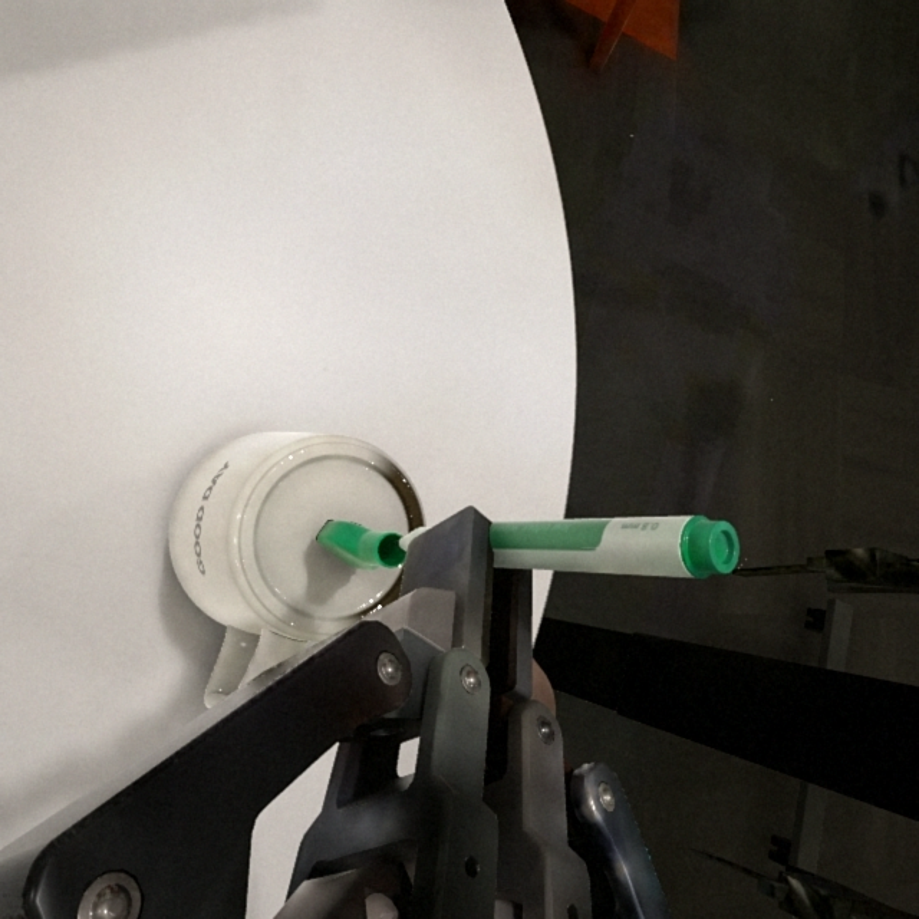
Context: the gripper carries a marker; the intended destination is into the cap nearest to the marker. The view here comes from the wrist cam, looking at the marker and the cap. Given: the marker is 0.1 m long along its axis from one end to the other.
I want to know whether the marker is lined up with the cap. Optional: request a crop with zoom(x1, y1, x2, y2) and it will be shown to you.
zoom(290, 450, 440, 600)
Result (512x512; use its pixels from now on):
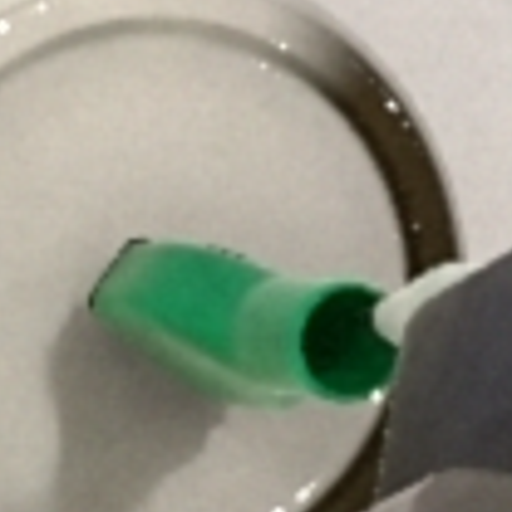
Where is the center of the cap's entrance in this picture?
(350, 341)
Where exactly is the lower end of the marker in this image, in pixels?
(355, 317)
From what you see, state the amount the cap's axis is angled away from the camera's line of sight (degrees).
23°
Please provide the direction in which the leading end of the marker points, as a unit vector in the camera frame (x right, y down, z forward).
[-0.61, 0.09, 0.79]
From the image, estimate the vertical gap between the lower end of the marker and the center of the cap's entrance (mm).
15 mm
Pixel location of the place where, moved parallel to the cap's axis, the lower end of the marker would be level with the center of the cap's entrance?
(284, 311)
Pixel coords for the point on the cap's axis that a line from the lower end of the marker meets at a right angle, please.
(425, 350)
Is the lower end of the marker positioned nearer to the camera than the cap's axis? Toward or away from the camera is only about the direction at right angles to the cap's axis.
yes
